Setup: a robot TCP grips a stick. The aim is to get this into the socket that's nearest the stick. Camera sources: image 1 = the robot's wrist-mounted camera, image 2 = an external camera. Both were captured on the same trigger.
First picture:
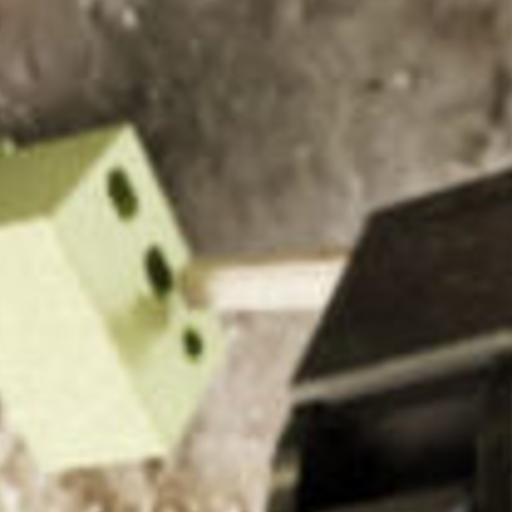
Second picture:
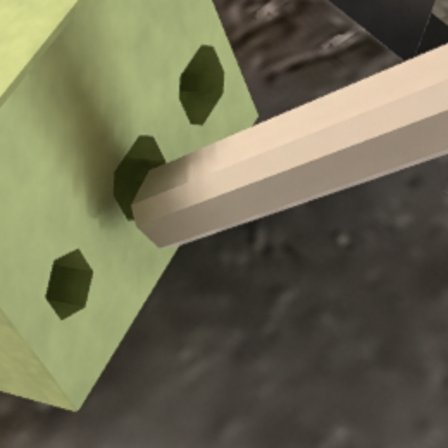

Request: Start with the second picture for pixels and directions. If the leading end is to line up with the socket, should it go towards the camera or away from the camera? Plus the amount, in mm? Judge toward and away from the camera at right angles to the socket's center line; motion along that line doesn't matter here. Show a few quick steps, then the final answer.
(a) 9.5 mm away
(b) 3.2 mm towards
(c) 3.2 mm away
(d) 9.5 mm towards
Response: The second picture: leading end at (162, 208), socket at (140, 178)
The first picture: leading end at (193, 285), socket at (158, 271)
Let g be the gap along the axis, d the offset away from the second picture's camera, and s the offset downward in the second picture
s ≈ 3.7 mm
In the second picture it looks 3.3 mm out along the axis: 0.8 g + 0.6 d - 0.01 s = 3.3
In the first picture it looks 4.4 mm across the axis (down is positive): -0.91 d + 0.41 s = 4.4
Solving: g = 6.5 mm, d = -3.2 mm
So: c

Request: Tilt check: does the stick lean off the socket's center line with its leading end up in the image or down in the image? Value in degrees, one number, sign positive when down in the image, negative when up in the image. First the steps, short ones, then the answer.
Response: Leading end at (162, 208)
30 mm back along its center line: (335, 142)
If it were straight, that would be at (368, 237)
The difference has a component of 89.4 px up in the image
At about 8.72 px/mm, that's 89.4 / 8.72 = 10.3 mm
Its rear end leans asin(10.3 / 30) = 20° that way, so its leading end points down in the image
So: 20

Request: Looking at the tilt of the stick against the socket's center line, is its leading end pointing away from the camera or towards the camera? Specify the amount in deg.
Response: 14 degrees away

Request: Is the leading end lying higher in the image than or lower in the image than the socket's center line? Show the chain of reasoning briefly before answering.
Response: Leading end at (162, 208), socket at (140, 178)
Gap along the axis ≈ 6.5 mm
Pushed straight in, it lands at (123, 203)
Its miss has a component of 27.1 px down in the image
Scale that way ≈ 7.36 px/mm
Offset = 27.1 / 7.36 = 3.7 mm
So: Lower

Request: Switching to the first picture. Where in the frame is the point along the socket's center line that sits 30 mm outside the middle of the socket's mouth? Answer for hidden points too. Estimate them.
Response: (285, 247)

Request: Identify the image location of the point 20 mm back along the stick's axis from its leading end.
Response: (256, 281)

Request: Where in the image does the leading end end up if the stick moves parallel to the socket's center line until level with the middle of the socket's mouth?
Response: (167, 290)
